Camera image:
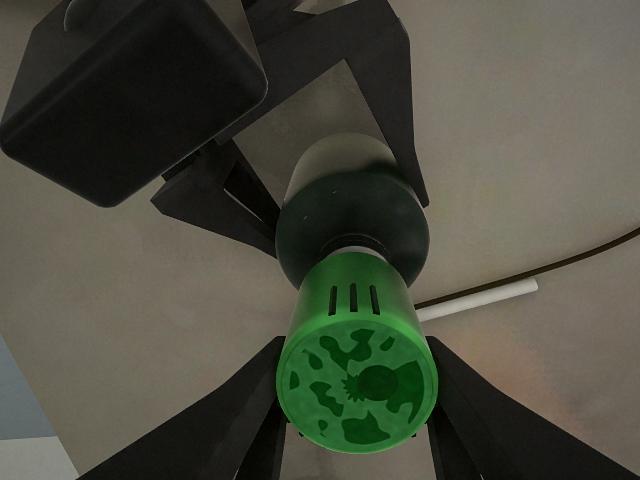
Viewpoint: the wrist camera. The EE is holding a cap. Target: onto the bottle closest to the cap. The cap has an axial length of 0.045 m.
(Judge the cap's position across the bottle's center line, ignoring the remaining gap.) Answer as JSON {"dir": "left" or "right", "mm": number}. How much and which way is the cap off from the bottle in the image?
{"dir": "left", "mm": 0.9}
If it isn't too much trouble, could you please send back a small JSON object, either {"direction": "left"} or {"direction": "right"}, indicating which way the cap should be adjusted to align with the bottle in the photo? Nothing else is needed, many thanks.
{"direction": "right"}
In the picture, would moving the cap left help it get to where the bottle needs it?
No
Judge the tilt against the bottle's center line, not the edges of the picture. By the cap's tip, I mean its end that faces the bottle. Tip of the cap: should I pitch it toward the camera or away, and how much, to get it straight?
Toward, 10°
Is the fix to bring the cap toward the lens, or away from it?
Toward the lens, 5.5 mm.
